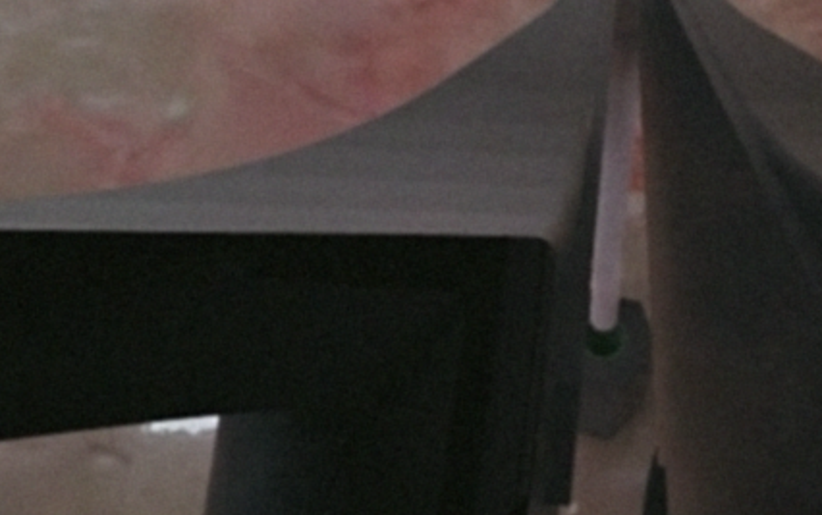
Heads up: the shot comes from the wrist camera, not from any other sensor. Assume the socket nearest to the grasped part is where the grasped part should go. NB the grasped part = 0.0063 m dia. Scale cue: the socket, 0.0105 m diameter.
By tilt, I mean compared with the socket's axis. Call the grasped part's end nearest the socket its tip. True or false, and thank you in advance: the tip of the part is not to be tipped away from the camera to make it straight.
False
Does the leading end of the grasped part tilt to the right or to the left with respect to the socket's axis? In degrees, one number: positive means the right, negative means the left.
+2
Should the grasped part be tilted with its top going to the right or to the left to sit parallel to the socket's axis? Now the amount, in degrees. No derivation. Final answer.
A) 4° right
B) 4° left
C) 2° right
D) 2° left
C
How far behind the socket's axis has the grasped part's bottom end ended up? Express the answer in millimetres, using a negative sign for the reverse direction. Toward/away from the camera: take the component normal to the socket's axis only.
-2
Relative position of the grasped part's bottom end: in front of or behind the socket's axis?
In front
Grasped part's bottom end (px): (603, 325)
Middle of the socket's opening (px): (602, 337)
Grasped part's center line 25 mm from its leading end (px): (608, 258)
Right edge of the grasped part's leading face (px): (614, 326)
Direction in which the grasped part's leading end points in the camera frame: [-0.02, 0.64, 0.77]
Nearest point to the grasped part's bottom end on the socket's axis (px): (605, 318)
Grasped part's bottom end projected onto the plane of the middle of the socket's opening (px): (601, 343)
